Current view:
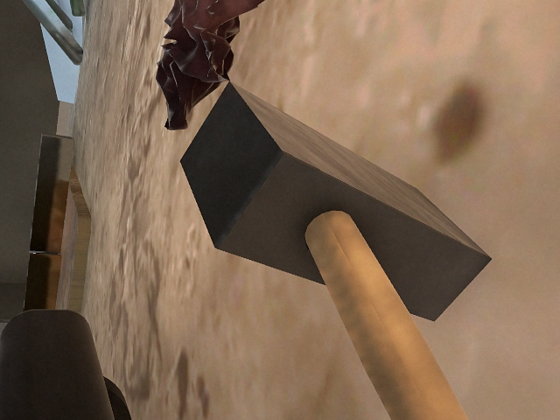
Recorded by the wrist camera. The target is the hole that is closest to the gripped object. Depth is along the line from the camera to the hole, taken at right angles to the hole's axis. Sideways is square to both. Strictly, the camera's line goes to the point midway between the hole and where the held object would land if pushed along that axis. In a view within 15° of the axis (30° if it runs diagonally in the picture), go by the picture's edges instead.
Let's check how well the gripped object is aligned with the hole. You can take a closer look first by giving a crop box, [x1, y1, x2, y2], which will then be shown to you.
[220, 90, 500, 370]
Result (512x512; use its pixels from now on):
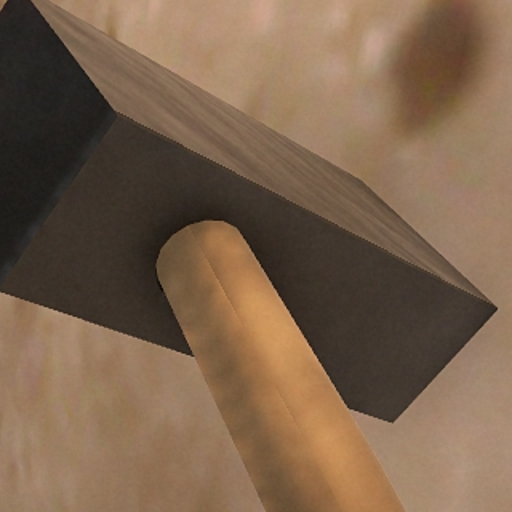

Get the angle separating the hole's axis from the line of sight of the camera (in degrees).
46 deg

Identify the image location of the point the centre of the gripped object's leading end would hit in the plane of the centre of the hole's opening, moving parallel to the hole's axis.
x=192, y=246

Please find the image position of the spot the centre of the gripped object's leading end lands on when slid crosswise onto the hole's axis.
x=210, y=276

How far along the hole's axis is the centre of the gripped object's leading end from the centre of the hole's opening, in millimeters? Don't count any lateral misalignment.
2.4 mm

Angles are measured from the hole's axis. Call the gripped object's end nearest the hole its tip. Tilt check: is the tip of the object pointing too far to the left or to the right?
right

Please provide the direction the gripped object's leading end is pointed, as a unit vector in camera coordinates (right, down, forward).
[-0.25, -0.58, 0.78]

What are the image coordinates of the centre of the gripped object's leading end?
x=201, y=258

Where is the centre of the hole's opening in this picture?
x=201, y=263

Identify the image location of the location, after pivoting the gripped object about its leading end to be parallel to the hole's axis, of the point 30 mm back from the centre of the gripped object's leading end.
x=341, y=453

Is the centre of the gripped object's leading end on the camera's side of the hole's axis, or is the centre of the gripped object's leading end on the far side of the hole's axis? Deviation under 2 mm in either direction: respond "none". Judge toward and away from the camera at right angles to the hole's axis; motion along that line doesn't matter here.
Camera's side
